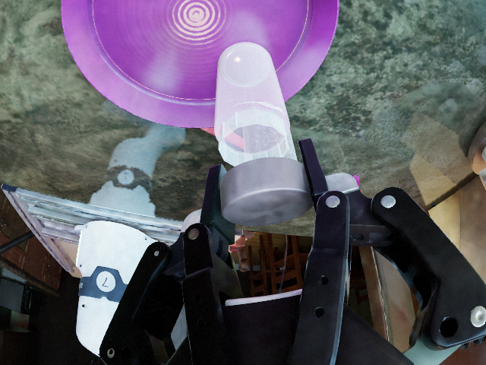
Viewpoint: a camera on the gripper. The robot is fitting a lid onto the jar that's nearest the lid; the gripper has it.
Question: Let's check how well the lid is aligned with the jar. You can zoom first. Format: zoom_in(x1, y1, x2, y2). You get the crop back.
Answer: zoom_in(180, 80, 330, 230)
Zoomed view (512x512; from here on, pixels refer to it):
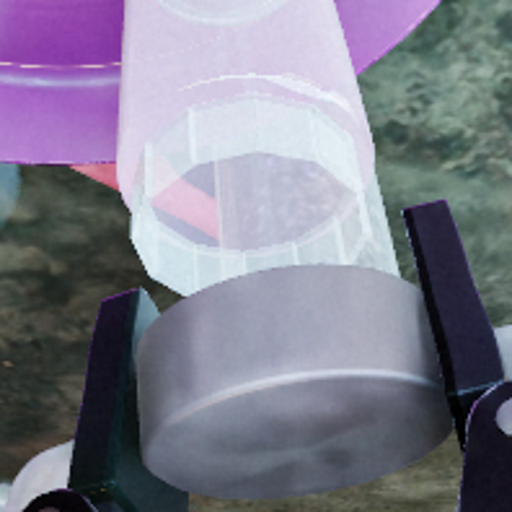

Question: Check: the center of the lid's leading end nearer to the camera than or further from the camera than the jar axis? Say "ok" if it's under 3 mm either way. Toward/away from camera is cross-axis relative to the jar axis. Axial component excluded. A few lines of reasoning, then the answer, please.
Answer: Leading end at [287, 349], jar at [253, 234]
Gap along the axis ≈ 20.0 mm
Pushed straight on, it lands at [275, 241]
Its miss has a component of 9.1 px further from the camera
Scale that way ≈ 4.32 px/mm
Offset = 9.1 / 4.32 = 2.1 mm
Answer: ok

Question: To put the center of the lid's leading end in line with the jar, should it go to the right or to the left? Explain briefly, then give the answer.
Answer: Leading end at [287, 349], jar at [253, 234]
Gap along the axis ≈ 20.0 mm
Pushed straight on, it lands at [275, 241]
Its miss has a component of 21.1 px to the right
Scale that way ≈ 6.5 px/mm
Offset = 21.1 / 6.5 = 3.2 mm
Answer: left

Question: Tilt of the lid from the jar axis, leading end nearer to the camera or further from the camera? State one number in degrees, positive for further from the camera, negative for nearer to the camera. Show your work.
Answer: Leading end at [287, 349]
10 mm back along its center line: [297, 414]
If it were straight, that would be at [294, 410]
The difference has a component of 4.0 px further from the camera
At about 3.68 px/mm, that's 4.0 / 3.68 = 1.1 mm
Its tail end leans asin(1.1 / 10) = 6° that way, so its leading end points nearer to the camera
Answer: -6

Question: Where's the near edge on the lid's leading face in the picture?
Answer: [281, 265]

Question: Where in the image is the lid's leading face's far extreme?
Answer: [292, 410]

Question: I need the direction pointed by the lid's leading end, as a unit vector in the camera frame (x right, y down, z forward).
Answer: [-0.10, -0.88, 0.47]

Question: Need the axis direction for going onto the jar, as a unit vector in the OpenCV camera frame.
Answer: [-0.05, -0.83, 0.56]

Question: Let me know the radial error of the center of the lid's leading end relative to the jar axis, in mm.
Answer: 3.9 mm
